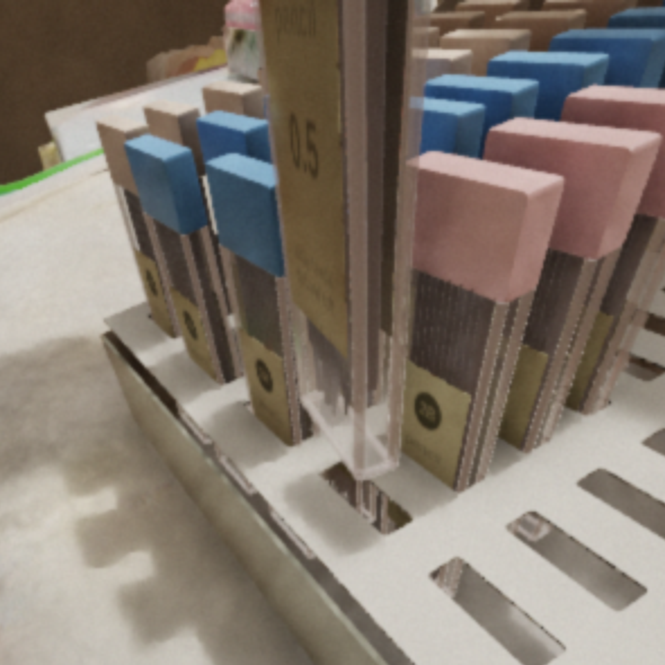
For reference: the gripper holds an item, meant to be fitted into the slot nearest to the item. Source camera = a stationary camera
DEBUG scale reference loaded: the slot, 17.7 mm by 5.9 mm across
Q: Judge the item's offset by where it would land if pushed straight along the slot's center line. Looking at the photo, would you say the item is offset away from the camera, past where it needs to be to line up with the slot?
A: No

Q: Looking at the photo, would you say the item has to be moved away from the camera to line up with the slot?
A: Yes

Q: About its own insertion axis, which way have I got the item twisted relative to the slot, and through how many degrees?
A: Clockwise, through 12 degrees.

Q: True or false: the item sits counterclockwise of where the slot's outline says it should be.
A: False.

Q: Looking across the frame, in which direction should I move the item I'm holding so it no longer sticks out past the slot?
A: To the right.

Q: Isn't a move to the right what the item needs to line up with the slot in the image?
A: Yes
